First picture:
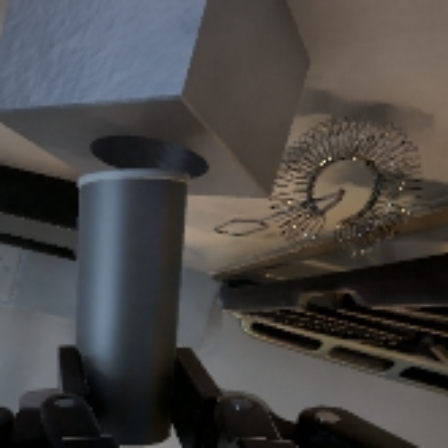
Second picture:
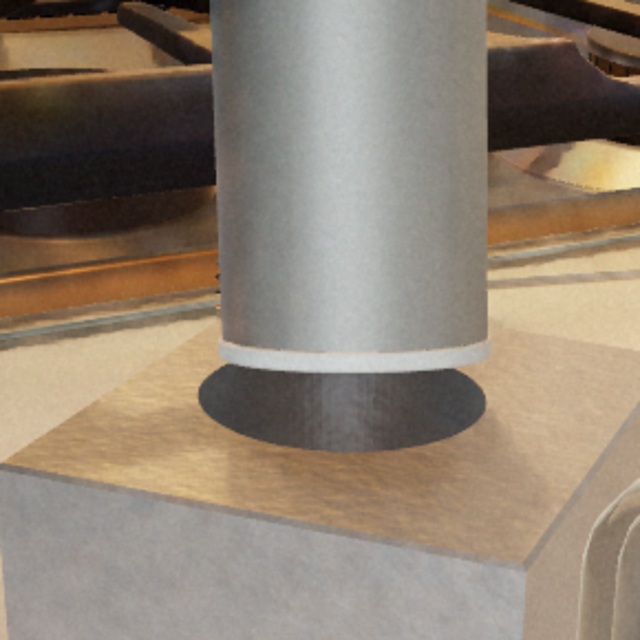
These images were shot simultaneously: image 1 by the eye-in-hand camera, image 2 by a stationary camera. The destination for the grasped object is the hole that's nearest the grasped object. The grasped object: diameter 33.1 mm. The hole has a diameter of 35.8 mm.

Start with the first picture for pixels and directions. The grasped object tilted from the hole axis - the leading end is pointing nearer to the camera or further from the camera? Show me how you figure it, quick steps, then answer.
If it were straight, the grasped object would be seen about 75° from end-on
It's seen about 81° from end-on
Its back end leans 81 - 75 = 6° further from the camera, so its leading end points nearer to the camera
Final answer: Nearer
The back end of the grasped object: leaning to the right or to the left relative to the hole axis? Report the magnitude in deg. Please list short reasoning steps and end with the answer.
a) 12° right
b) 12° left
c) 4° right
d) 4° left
Leading end at (132, 178)
50 mm back along its center line: (124, 342)
If it were straight, that would be at (90, 339)
The difference has a component of 33.9 px to the right
At about 3.16 px/mm, that's 33.9 / 3.16 = 10.7 mm
Its back end leans asin(10.7 / 50) = 12° that way, so its leading end points to the left
Final answer: a
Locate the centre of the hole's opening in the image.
(147, 159)
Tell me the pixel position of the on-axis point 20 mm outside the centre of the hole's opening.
(130, 226)
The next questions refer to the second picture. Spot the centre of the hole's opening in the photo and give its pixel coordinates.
(344, 395)
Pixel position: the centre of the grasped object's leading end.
(356, 356)
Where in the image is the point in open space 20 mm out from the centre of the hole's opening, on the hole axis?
(346, 241)
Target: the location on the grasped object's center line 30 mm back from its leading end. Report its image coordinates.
(351, 105)
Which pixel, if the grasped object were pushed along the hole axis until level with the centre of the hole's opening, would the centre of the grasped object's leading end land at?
(356, 403)
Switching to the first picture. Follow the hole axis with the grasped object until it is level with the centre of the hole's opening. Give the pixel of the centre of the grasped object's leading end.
(138, 157)
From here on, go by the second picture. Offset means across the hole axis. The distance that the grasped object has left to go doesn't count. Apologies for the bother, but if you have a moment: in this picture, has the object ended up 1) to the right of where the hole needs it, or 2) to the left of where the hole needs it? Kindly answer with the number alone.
1
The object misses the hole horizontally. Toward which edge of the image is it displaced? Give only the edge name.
right
